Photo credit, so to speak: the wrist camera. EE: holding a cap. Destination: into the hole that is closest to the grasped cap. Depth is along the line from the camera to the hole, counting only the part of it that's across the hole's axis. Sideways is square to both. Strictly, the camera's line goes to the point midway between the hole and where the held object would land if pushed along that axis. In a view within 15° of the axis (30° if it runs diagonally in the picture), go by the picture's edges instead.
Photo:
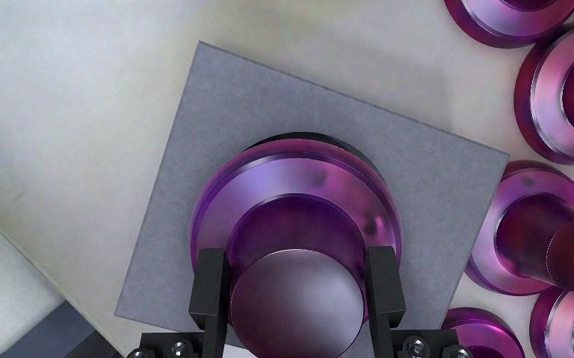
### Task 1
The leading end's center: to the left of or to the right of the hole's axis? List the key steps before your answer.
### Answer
Leading end at (295, 244), hole at (301, 229)
Gap along the axis ≈ 18.1 mm
Pushed straight in, it lands at (289, 231)
Its miss has a component of 11.3 px to the left
Scale that way ≈ 2.42 px/mm
Offset = 11.3 / 2.42 = 4.7 mm
Final answer: left

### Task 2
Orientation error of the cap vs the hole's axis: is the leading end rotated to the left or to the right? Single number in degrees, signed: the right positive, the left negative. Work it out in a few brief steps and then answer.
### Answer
Leading end at (295, 244)
30 mm back along its center line: (296, 282)
If it were straight, that would be at (308, 274)
The difference has a component of 14.5 px to the left
At about 3.31 px/mm, that's 14.5 / 3.31 = 4.4 mm
Its back end leans asin(4.4 / 30) = 8° that way, so its leading end points to the right
Final answer: +8

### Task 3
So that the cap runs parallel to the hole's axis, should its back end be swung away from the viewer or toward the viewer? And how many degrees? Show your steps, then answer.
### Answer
Leading end at (295, 244)
30 mm back along its center line: (296, 282)
If it were straight, that would be at (308, 274)
The difference has a component of 2.0 px away from the viewer
At about 3.1 px/mm, that's 2.0 / 3.1 = 0.6 mm
Its back end leans asin(0.6 / 30) = 1° that way, so its leading end points toward the viewer
Final answer: toward, 1°
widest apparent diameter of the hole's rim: 195 px
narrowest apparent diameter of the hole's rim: 185 px
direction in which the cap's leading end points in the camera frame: [0.01, -0.24, 0.97]
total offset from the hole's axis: 4.9 mm
